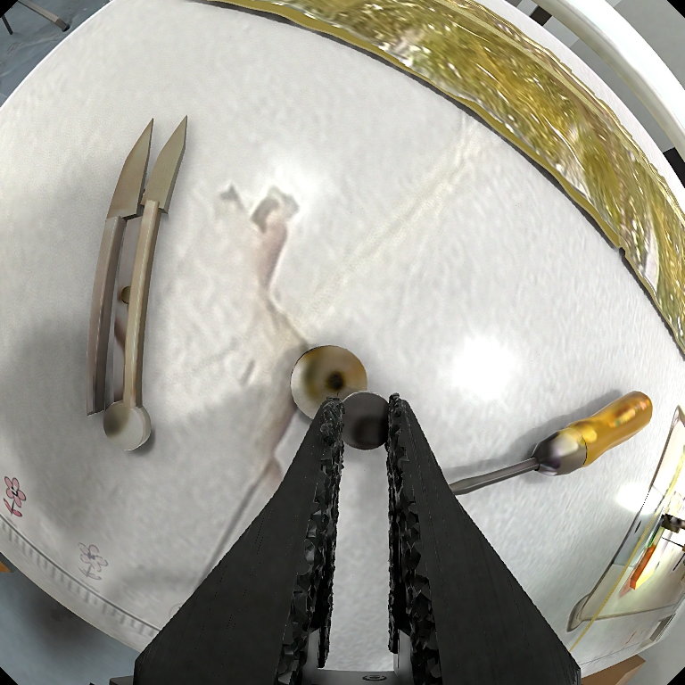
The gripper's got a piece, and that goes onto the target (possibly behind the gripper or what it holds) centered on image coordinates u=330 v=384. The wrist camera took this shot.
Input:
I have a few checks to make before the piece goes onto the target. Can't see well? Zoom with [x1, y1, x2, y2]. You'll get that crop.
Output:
[190, 250, 450, 510]
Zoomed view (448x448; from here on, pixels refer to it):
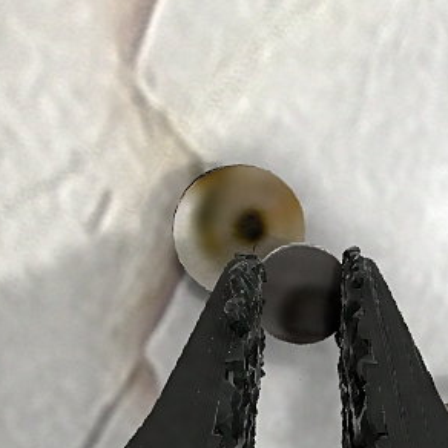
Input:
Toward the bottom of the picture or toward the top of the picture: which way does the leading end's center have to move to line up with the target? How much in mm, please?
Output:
9.9 mm up
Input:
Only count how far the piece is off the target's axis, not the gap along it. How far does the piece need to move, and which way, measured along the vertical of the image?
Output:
9.9 mm toward the top
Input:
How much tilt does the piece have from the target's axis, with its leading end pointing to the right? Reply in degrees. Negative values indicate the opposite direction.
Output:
+14
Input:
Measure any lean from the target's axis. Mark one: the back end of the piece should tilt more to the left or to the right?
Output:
right
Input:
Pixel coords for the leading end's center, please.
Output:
[301, 291]
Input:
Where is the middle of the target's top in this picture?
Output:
[240, 231]
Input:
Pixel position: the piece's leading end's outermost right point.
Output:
[350, 290]
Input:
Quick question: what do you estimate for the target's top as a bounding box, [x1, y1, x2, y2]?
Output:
[173, 164, 305, 296]
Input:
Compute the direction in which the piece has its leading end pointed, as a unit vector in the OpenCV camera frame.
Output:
[0.07, 0.04, 1.00]
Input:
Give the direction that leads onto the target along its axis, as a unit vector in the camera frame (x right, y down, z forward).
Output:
[-0.17, 0.02, 0.99]
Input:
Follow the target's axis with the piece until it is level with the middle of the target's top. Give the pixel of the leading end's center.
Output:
[293, 284]
